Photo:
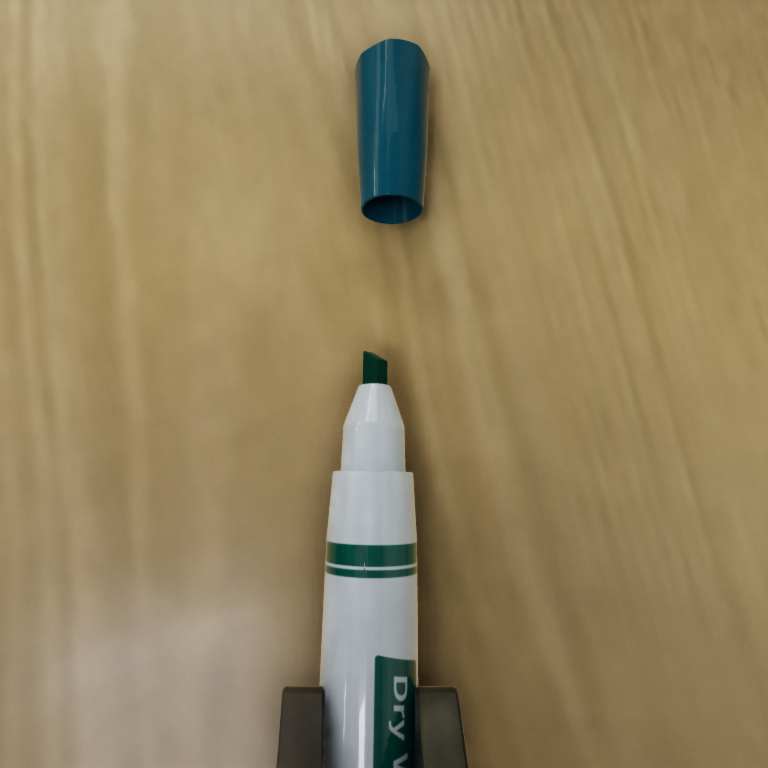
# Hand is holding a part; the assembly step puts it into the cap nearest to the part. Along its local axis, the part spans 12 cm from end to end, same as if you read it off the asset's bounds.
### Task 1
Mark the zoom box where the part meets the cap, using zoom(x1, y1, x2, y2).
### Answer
zoom(90, 110, 460, 480)
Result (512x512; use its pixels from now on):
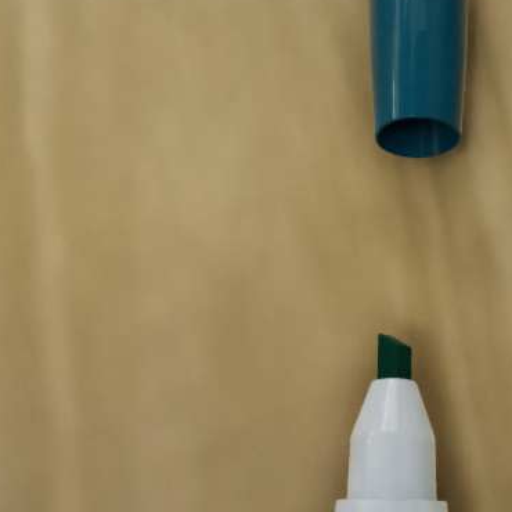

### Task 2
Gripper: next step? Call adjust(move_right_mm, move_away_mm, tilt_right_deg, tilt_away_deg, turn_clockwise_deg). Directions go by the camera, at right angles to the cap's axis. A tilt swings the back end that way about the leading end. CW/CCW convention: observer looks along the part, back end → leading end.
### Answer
adjust(4.0, 3.5, 1, 1, 0)
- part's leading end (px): [391, 332]
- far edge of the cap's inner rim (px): [417, 157]
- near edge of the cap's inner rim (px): [418, 117]
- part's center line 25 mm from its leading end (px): [387, 504]
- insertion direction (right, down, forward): [0.00, -0.99, 0.17]

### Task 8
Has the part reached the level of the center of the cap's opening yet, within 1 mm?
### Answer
no
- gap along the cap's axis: 32.7 mm
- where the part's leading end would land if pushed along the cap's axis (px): [392, 127]
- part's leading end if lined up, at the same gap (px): [417, 338]
